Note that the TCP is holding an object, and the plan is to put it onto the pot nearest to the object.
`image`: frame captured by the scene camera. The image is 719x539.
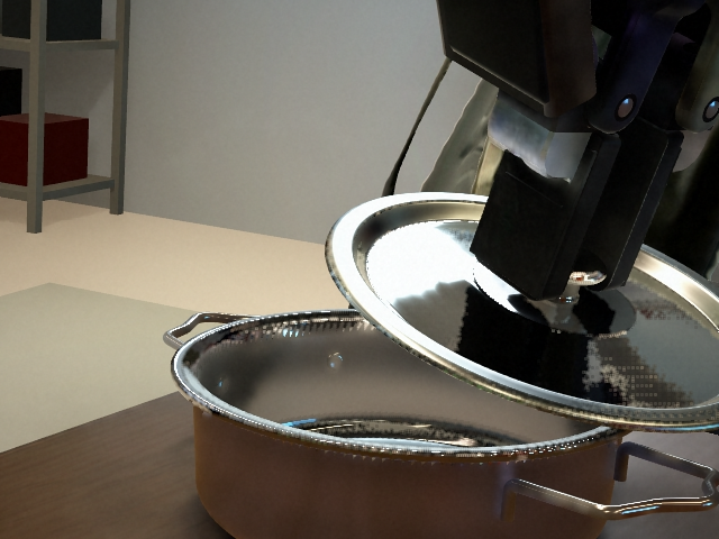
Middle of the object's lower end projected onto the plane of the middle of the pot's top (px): [543, 364]
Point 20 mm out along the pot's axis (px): [417, 276]

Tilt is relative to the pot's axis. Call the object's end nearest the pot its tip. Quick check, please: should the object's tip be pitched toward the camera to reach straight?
Yes

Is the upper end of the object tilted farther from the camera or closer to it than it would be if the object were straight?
closer
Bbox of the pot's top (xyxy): [169, 308, 650, 453]
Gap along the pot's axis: 12.6 mm

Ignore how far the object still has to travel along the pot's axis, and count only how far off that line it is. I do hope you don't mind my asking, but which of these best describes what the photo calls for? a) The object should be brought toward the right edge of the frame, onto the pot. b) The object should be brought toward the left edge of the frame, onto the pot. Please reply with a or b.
b
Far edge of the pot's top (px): [425, 311]
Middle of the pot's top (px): [410, 369]
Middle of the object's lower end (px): [548, 308]
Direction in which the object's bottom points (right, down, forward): [-0.24, 0.88, 0.42]
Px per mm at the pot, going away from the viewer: 1.4
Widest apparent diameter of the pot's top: 482 px
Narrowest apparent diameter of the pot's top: 140 px

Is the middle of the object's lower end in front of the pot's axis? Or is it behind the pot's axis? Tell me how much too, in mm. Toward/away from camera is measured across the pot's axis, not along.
Behind, 12.5 mm

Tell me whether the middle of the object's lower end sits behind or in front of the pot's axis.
Behind
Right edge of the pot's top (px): [652, 391]
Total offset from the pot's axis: 30.6 mm
